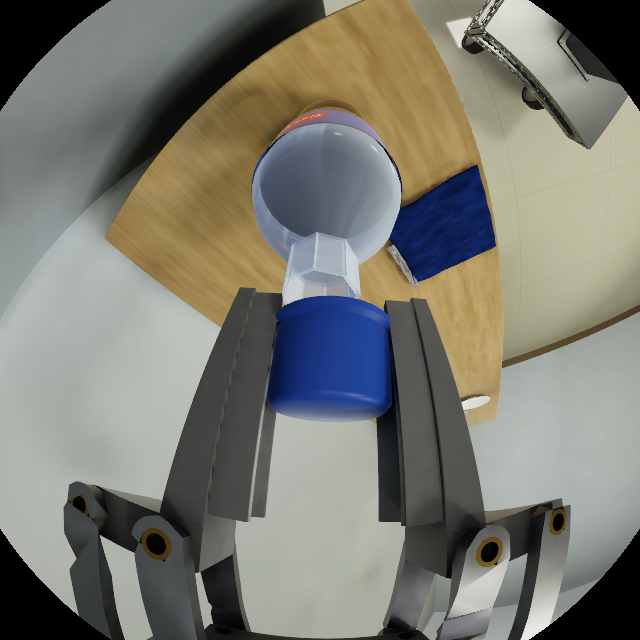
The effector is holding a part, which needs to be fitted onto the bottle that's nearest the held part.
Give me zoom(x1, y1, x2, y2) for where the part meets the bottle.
zoom(220, 170, 510, 460)
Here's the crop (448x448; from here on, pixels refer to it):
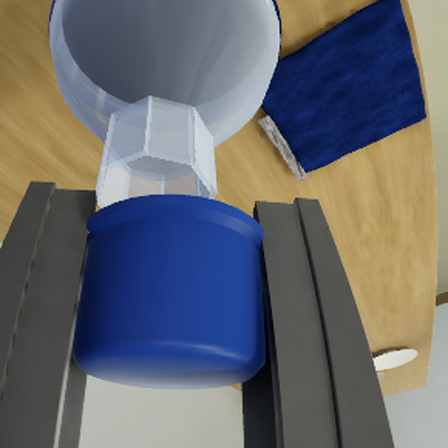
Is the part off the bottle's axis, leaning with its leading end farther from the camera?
No
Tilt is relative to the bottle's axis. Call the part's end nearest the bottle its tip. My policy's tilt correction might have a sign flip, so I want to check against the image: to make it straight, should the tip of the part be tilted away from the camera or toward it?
The tip should be tilted away from the camera.
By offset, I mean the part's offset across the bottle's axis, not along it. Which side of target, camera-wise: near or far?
Near.
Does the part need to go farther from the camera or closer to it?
Farther from the camera, by 7.0 mm.
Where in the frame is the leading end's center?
(172, 249)
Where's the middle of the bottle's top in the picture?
(153, 196)
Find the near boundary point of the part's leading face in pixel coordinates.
(178, 194)
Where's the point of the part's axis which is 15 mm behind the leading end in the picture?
(169, 329)
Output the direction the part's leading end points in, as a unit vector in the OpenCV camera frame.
[0.05, -0.86, 0.51]
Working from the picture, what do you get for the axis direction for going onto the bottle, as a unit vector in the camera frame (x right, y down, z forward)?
[0.05, -0.80, 0.60]
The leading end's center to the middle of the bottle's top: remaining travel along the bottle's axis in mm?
18.9 mm
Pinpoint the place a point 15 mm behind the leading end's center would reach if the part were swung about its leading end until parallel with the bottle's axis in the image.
(170, 325)
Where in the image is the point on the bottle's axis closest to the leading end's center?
(148, 268)
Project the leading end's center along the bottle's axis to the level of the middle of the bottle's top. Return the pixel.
(174, 175)
